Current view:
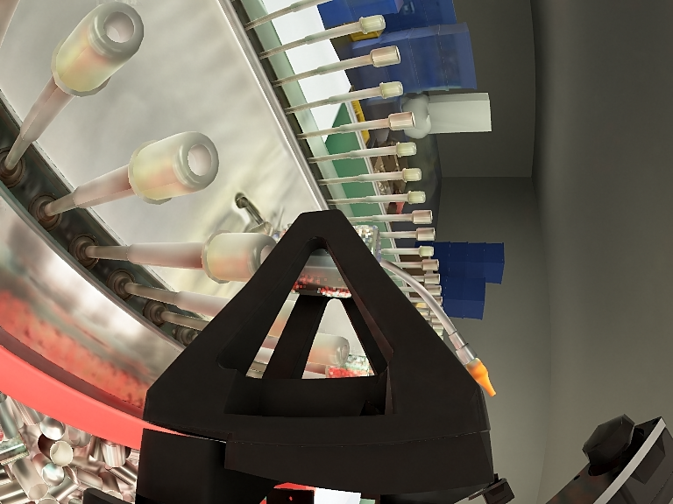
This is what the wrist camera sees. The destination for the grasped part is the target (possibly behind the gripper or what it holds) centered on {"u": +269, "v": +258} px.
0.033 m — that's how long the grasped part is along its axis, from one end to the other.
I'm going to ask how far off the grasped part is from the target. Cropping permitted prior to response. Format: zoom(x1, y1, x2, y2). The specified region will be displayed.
zoom(160, 180, 420, 440)
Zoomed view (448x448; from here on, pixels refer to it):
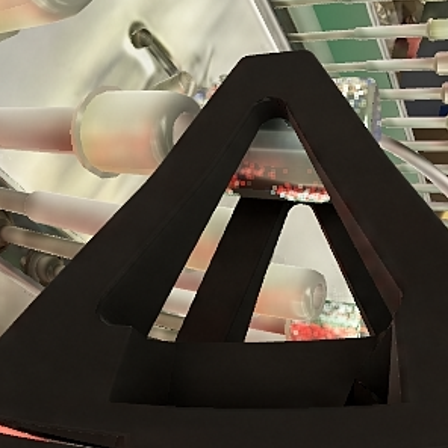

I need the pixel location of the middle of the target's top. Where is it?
(188, 134)

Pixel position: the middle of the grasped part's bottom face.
(222, 134)

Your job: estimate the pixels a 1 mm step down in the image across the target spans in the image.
4.3

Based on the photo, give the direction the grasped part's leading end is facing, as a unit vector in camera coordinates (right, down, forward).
[-0.98, -0.04, 0.20]

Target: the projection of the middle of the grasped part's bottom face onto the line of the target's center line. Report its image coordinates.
(236, 137)

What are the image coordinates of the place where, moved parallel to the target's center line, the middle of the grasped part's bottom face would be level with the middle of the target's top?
(173, 132)

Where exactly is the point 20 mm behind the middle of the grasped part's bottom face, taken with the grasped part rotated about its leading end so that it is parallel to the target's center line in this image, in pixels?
(308, 138)

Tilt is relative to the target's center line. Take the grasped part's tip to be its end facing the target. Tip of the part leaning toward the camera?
Yes

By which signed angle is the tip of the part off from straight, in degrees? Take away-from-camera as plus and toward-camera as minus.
-13°

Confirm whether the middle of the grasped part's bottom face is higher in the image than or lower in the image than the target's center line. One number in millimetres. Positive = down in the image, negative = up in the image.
-0.4

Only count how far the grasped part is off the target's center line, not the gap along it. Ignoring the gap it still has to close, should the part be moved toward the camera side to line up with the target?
No
